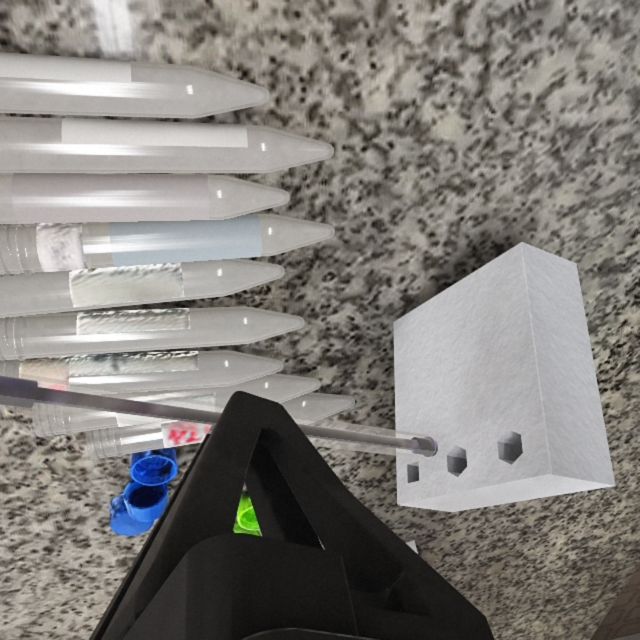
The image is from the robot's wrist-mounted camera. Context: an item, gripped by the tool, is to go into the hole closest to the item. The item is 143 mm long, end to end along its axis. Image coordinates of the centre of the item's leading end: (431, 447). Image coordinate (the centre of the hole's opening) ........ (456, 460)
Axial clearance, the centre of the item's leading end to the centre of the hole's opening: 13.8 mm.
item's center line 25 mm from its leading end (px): (376, 440)
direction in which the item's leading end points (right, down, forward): [0.79, 0.21, 0.57]
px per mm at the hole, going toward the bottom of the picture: 2.9
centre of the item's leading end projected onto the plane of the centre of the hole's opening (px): (463, 453)
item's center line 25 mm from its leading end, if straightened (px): (368, 436)
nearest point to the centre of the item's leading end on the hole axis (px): (425, 455)
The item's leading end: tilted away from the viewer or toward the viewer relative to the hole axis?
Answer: away
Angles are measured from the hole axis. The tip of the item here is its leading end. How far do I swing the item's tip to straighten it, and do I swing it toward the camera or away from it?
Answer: 10°, toward the camera
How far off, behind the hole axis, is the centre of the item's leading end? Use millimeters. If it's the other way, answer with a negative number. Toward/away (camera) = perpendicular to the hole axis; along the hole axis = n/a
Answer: -3.0
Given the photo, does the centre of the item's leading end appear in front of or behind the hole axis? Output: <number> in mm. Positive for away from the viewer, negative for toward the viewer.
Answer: -3.0
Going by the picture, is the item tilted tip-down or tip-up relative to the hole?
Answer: tip-up
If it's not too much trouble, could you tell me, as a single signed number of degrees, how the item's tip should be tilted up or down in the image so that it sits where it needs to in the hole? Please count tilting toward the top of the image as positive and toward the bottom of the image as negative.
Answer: -2°
